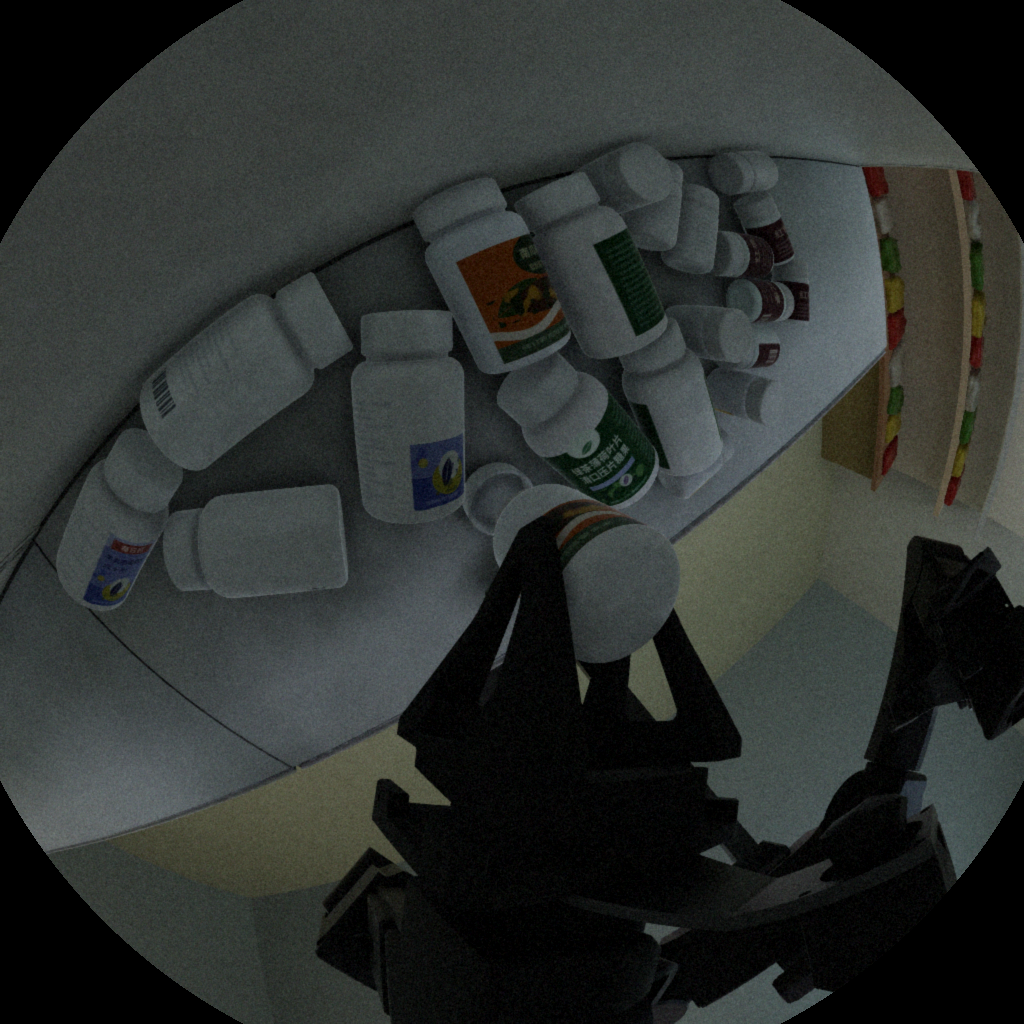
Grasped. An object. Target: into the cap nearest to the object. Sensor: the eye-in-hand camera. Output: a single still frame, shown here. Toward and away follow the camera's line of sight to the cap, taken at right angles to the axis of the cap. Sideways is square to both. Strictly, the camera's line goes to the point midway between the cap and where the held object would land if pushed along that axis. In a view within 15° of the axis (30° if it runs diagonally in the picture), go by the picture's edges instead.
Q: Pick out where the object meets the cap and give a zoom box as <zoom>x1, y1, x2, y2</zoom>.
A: <zoom>290, 340, 640, 690</zoom>
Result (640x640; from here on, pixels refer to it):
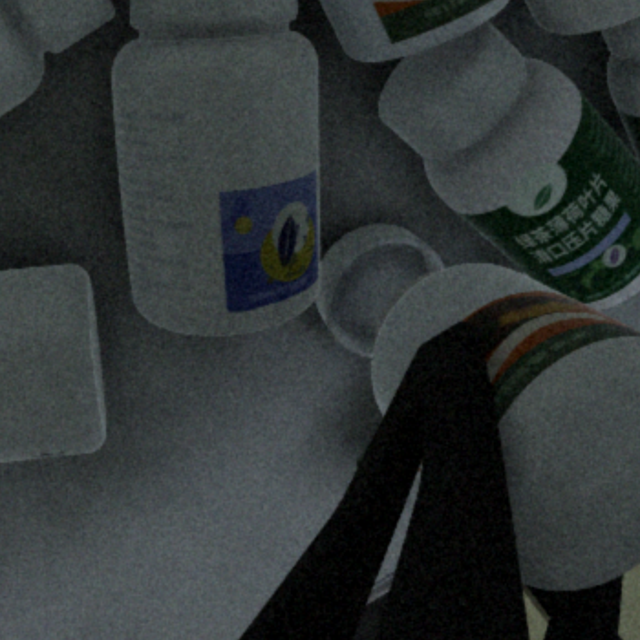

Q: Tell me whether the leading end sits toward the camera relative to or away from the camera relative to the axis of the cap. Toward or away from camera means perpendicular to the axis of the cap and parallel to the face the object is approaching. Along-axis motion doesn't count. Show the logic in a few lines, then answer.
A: Leading end at [436, 336], cap at [389, 300]
Gap along the axis ≈ 34.9 mm
Pushed straight in, it lands at [388, 285]
Its miss has a component of 11.7 px toward the camera
Scale that way ≈ 2.88 px/mm
Offset = 11.7 / 2.88 = 4.1 mm
=> toward

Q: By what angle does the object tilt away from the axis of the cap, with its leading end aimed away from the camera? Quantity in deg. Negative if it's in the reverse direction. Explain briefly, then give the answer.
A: If it were straight, the object would be seen about 36° from end-on
It's seen about 28° from end-on
Its back end leans 36 - 28 = 8° toward the camera, so its leading end points away from the camera
=> 8

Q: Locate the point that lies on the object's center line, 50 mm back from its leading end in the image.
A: [529, 412]

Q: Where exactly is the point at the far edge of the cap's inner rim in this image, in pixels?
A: [423, 335]

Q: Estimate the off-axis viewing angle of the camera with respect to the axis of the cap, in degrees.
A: 32°

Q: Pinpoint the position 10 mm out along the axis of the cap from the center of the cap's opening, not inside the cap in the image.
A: [402, 313]

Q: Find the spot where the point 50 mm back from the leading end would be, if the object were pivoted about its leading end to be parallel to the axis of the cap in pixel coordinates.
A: [537, 441]
